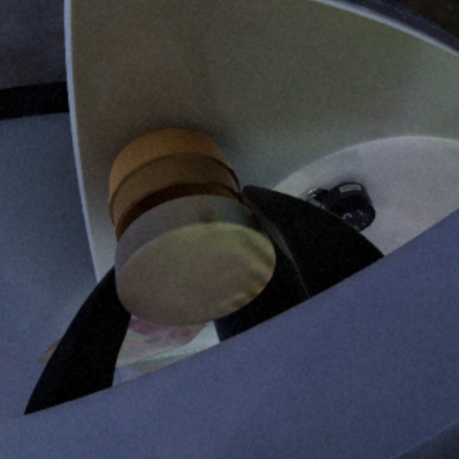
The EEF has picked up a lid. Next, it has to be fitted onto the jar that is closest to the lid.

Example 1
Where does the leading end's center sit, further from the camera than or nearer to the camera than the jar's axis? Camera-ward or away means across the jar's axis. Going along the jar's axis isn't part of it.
Further
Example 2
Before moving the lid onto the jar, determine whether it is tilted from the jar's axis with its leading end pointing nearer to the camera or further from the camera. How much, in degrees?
Further, 8°
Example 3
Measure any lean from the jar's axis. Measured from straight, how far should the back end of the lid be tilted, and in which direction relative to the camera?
8°, away from the camera
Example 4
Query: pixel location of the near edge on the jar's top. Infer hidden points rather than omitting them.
(169, 182)
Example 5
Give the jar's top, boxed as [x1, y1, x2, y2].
[116, 179, 245, 265]
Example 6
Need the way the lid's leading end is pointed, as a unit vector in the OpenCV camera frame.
[-0.25, -0.68, 0.69]
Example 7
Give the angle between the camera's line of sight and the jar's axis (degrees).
53°
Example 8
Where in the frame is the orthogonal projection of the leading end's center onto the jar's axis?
(188, 253)
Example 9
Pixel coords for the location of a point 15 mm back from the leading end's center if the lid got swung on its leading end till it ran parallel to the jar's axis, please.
(198, 283)
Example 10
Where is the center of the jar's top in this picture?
(182, 228)
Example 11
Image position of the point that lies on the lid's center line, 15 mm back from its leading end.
(198, 280)
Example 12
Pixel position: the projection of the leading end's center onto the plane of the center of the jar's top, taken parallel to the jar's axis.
(184, 231)
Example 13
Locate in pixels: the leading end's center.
(191, 255)
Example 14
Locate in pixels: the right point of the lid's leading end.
(263, 235)
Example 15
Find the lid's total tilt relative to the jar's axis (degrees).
8°
